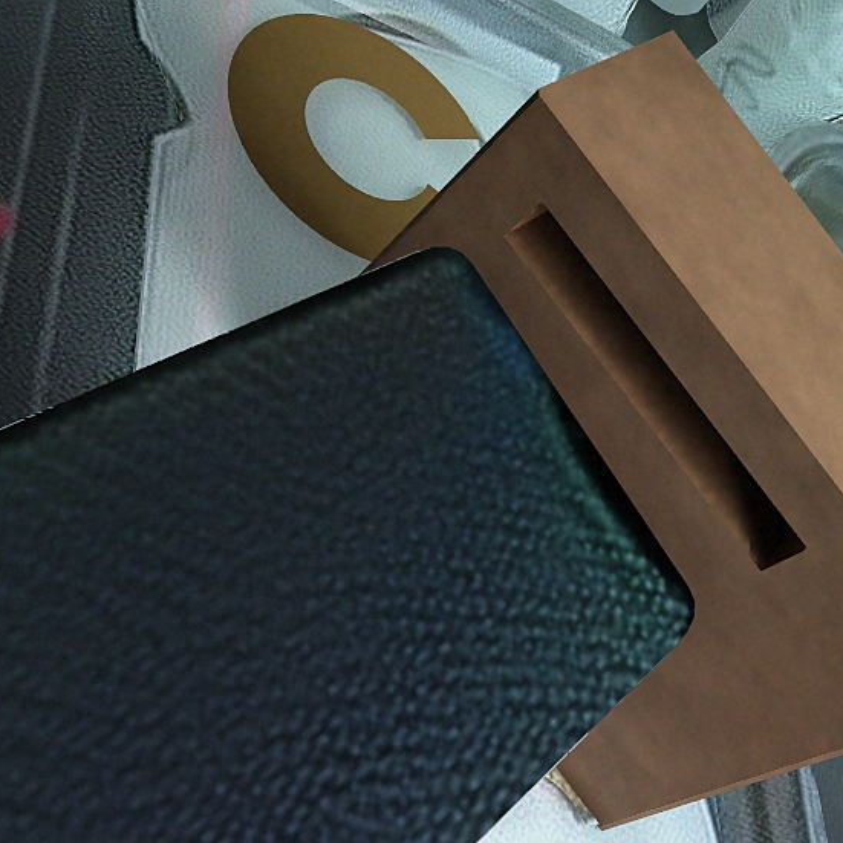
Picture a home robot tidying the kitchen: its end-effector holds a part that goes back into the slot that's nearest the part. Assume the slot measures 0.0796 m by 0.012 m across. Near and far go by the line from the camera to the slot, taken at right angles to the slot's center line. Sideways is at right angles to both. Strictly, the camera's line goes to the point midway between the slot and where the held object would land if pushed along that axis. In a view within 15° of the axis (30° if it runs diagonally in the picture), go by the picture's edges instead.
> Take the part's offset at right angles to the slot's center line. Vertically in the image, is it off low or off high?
High

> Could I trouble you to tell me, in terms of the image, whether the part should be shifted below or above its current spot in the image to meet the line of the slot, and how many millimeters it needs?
Below, 4 mm

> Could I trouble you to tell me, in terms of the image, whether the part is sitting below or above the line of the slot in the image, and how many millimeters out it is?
Above, 4 mm

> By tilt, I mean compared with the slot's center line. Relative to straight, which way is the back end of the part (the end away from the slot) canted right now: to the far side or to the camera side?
Far side

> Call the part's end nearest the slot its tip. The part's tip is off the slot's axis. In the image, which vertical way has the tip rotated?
Down
